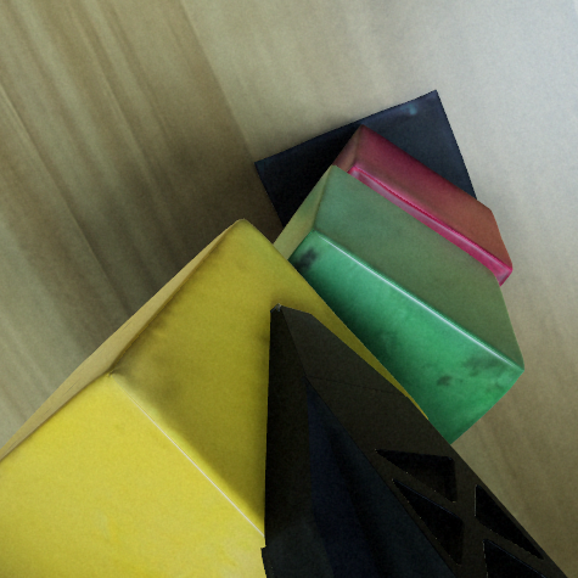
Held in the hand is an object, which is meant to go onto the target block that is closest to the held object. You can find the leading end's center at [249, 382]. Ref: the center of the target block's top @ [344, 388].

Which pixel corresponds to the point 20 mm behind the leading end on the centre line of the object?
[202, 468]

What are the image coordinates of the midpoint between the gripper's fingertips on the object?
[191, 397]

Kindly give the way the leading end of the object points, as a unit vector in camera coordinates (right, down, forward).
[0.35, -0.42, 0.84]

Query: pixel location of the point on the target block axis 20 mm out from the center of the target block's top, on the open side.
[333, 467]

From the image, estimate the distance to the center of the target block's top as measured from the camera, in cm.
11.3 cm

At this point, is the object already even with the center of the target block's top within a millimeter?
no

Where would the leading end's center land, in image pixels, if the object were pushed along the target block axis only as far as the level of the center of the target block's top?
[261, 350]

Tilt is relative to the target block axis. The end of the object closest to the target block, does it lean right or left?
It leans right.

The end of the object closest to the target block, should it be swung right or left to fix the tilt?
It should be swung left.

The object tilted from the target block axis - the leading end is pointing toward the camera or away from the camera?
toward

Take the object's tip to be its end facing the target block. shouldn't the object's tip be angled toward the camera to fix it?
no

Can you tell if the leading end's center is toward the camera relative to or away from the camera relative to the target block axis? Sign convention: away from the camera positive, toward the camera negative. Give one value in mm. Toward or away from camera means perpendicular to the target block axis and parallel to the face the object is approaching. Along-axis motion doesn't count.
-2.9

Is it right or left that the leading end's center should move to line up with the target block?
right

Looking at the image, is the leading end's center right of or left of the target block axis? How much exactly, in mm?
14.4 mm left

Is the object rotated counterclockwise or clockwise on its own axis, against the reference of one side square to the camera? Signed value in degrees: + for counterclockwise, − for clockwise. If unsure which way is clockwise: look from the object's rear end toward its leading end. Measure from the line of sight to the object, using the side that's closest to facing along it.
-21.2

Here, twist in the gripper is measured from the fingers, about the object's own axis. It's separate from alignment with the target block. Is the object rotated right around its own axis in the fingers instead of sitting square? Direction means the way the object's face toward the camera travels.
yes

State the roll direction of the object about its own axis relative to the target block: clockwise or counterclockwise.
clockwise

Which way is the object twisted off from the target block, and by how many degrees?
Clockwise, 13.2°
